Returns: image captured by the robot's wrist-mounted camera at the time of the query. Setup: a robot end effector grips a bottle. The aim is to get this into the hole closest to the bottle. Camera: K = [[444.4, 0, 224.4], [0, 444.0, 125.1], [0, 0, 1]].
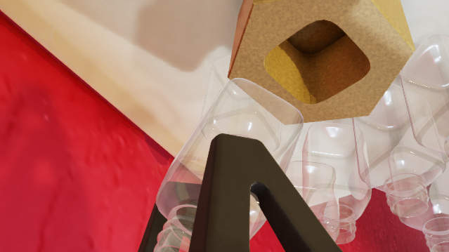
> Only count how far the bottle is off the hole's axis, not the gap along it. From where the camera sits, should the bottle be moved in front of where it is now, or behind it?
in front
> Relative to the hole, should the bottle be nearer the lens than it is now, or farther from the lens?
Nearer
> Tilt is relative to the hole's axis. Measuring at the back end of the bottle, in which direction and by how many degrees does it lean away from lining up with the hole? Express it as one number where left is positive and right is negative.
+14°
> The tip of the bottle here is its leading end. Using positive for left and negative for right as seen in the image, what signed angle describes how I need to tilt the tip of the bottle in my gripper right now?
14°
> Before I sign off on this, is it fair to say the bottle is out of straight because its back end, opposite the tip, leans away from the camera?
No
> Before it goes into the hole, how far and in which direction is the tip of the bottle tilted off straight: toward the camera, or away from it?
7° away from the camera
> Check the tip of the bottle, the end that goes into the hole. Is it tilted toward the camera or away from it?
Away from it
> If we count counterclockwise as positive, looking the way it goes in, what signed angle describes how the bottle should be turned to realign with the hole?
-23°
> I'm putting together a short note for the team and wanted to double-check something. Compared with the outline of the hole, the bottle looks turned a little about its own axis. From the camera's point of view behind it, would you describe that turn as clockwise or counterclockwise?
Counterclockwise
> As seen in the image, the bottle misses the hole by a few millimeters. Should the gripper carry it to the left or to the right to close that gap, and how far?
To the right, 20.0 mm
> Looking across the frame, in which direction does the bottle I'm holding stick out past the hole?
To the left.
